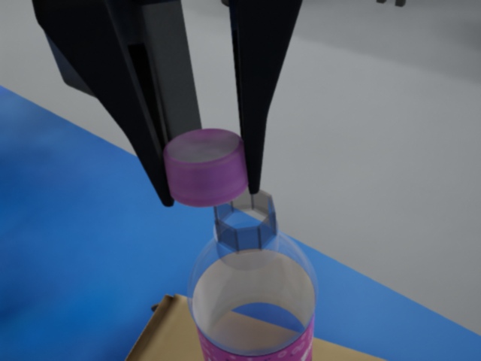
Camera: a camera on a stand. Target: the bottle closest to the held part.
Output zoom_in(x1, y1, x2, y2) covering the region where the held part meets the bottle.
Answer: zoom_in(80, 90, 290, 300)
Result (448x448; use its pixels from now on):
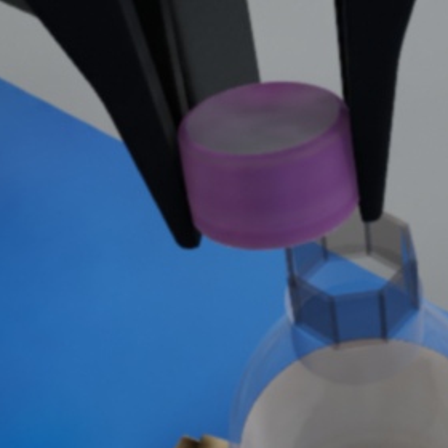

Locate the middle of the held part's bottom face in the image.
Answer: (275, 201)

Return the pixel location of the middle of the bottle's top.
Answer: (349, 250)

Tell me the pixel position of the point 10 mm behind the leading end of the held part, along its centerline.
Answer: (268, 152)

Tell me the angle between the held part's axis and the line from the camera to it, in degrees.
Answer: 58

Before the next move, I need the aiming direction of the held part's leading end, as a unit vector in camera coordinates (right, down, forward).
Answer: [0.09, 0.85, 0.52]

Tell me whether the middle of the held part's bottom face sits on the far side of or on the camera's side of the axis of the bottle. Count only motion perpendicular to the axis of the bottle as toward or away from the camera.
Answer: far side

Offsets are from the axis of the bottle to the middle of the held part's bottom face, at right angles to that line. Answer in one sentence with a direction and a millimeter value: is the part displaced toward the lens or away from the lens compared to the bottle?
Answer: It is displaced 6.0 mm away from the lens.

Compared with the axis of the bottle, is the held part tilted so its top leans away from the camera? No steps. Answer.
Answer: yes

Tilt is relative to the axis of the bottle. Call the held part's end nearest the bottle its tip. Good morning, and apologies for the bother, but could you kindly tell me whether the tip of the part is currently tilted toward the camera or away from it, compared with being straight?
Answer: Toward
